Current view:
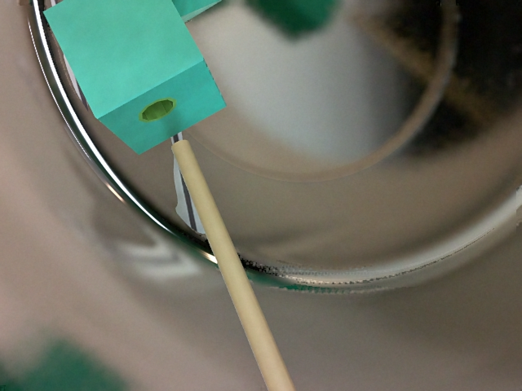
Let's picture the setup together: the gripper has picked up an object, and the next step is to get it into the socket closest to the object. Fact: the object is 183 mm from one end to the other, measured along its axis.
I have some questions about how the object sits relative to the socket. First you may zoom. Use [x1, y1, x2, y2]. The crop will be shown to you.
[30, 80, 270, 320]
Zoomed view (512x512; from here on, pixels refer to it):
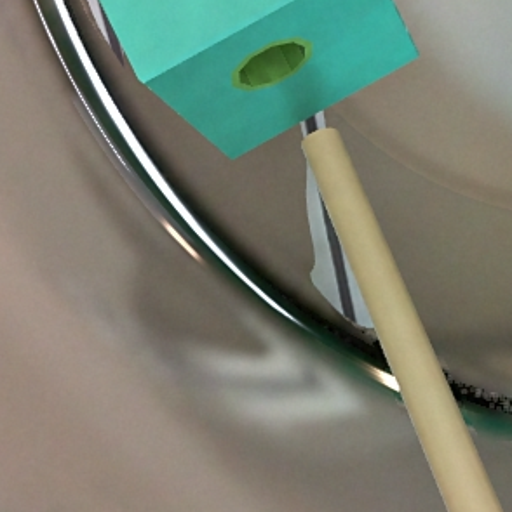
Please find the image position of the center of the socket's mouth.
(272, 64)
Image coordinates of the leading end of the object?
(320, 139)
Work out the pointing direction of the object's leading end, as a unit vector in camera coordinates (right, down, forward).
[-0.39, -0.85, 0.35]
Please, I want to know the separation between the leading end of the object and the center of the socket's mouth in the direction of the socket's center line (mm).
11.7 mm
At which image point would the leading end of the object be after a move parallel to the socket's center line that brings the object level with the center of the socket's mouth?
(273, 51)
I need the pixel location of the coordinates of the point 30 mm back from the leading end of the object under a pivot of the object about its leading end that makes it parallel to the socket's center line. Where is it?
(447, 380)
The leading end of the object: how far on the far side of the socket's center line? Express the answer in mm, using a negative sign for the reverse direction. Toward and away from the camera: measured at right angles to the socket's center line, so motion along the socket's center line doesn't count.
-2.8
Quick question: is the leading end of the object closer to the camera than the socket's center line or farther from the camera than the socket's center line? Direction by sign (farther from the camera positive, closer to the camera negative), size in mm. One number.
-2.8
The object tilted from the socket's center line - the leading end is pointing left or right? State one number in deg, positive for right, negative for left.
5
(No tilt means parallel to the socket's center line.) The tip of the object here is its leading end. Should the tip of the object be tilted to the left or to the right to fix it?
The tip should be tilted to the left.
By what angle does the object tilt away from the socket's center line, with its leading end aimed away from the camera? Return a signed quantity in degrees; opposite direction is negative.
6
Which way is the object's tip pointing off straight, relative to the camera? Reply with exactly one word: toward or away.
away
